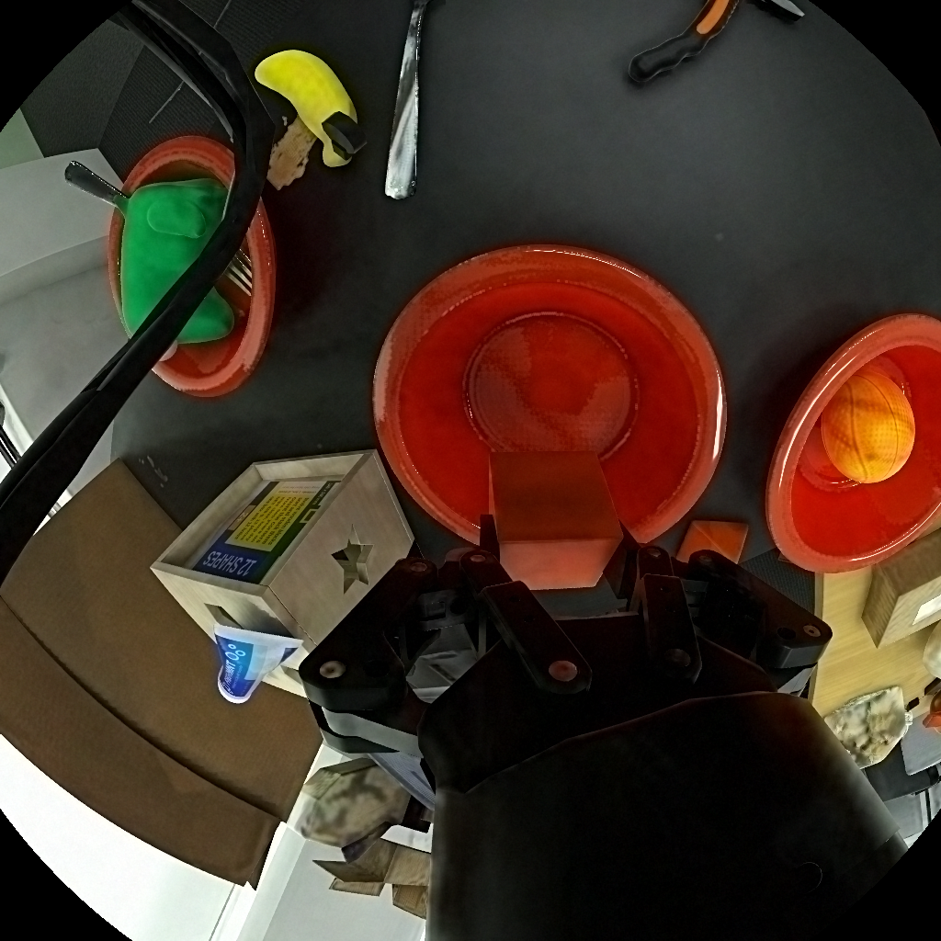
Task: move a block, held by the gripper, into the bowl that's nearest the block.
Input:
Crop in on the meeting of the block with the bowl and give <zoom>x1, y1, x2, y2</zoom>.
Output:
<zoom>390, 200, 870, 680</zoom>
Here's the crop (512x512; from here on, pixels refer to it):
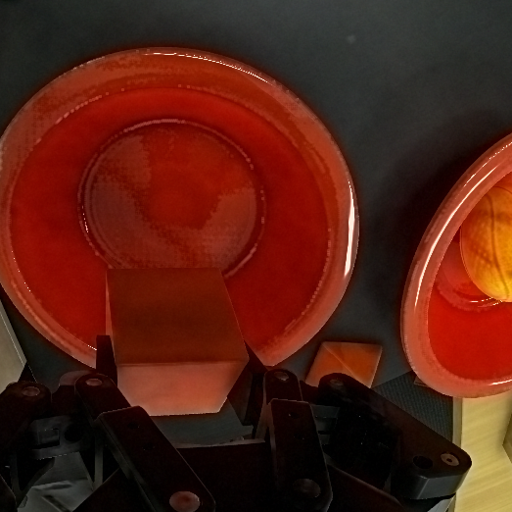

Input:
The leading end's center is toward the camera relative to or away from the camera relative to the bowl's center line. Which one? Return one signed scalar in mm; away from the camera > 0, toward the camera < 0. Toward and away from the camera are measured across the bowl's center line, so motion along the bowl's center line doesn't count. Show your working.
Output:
Leading end at [158, 301], bowl at [161, 256]
Gap along the axis ≈ 13.2 mm
Pushed straight in, it lands at [161, 284]
Its miss has a component of 28.2 px away from the camera
Scale that way ≈ 1.84 px/mm
Offset = 28.2 / 1.84 = 15.3 mm
Final answer: +15.3

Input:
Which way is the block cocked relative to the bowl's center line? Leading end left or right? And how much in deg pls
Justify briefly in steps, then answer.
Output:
Leading end at [158, 301]
30 mm back along its center line: [164, 361]
If it were straight, that would be at [149, 348]
The difference has a component of 18.2 px right
At about 2.52 px/mm, that's 18.2 / 2.52 = 7.2 mm
Its tail end leans asin(7.2 / 30) = 14° that way, so its leading end points left
Final answer: Left, 14°

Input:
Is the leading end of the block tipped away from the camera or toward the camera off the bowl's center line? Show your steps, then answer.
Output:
Leading end at [158, 301]
30 mm back along its center line: [164, 361]
If it were straight, that would be at [149, 348]
The difference has a component of 13.6 px away from the camera
At about 1.82 px/mm, that's 13.6 / 1.82 = 7.5 mm
Its tail end leans asin(7.5 / 30) = 14° that way, so its leading end points toward the camera
Final answer: Toward

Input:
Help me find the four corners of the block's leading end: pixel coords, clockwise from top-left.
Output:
[105, 266], [219, 265], [199, 330], [105, 332]

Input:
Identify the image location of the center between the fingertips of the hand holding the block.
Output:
[166, 353]

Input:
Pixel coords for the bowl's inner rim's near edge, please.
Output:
[188, 86]

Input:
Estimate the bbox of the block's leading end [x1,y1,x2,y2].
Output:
[105, 265, 219, 332]

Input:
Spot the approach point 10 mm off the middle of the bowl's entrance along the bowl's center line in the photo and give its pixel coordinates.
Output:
[159, 268]

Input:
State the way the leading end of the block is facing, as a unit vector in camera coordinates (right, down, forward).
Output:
[0.01, -0.78, 0.63]

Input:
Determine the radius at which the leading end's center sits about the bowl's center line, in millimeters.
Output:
15.5 mm
